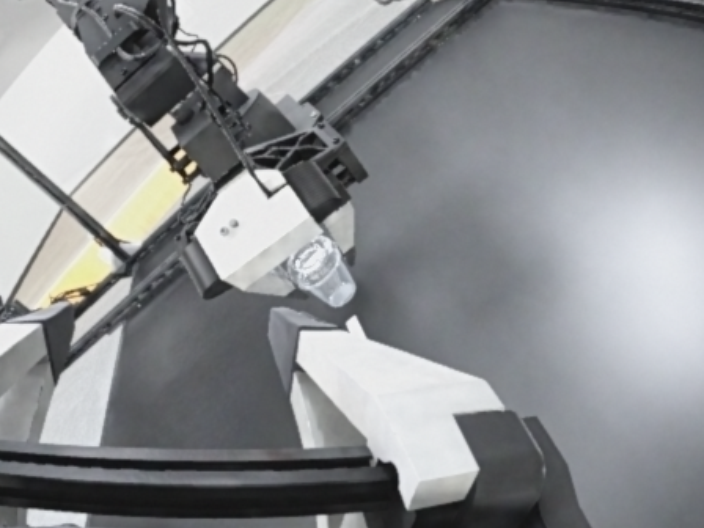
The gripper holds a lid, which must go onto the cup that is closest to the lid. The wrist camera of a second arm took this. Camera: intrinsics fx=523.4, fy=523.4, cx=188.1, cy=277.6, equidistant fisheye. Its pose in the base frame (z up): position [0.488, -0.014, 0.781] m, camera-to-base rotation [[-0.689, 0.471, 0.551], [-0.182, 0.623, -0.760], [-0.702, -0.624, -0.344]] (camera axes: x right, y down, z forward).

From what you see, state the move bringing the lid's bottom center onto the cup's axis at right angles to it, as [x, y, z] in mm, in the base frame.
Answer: [-1.5, 4.6, 0.0]

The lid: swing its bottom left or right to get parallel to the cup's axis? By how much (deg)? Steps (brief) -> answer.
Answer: Bottom at (313, 261)
10 mm back along its center line: (307, 253)
If it were straight, that would be at (306, 253)
The difference has a component of 0.7 px right
At about 1.23 px/mm, that's 0.7 / 1.23 = 0.6 mm
Its tail end leans asin(0.6 / 10) = 3° that way, so its bottom points left
So: 3° right

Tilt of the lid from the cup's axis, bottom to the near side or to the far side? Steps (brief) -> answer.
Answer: If it were straight, the lid would be seen about 61° from end-on
It's seen about 55° from end-on
Its tail end leans 61 - 55 = 6° to the near side, so its bottom points to the far side
So: Far side
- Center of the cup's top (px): (318, 267)
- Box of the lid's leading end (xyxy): [289, 239, 338, 284]
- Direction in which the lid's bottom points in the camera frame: [0.65, 0.61, 0.45]
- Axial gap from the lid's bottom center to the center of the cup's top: 4.5 mm
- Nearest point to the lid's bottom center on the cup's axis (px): (314, 264)
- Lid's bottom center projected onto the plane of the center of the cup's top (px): (316, 265)
